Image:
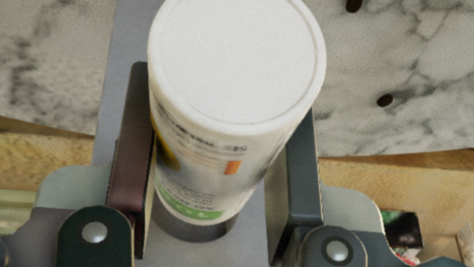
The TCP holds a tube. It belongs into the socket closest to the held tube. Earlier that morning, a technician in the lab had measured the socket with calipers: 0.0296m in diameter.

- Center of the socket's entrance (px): (193, 200)
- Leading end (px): (204, 176)
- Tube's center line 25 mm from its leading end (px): (210, 152)
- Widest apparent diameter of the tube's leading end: 98 px
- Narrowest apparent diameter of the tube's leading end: 94 px
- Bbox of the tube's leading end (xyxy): [154, 130, 252, 225]
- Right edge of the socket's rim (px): (238, 216)
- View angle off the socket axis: 34°
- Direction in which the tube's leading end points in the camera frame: [-0.17, 0.27, 0.95]
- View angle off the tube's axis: 14°
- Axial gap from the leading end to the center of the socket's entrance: 1.42 cm
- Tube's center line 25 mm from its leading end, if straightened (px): (224, 122)
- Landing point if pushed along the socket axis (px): (194, 202)
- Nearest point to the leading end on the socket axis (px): (203, 174)
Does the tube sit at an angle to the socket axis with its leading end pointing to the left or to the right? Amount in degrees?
1° right
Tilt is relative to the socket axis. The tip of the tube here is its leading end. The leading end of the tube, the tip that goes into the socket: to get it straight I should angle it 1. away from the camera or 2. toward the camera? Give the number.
2
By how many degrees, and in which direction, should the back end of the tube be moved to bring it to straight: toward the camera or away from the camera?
22°, away from the camera
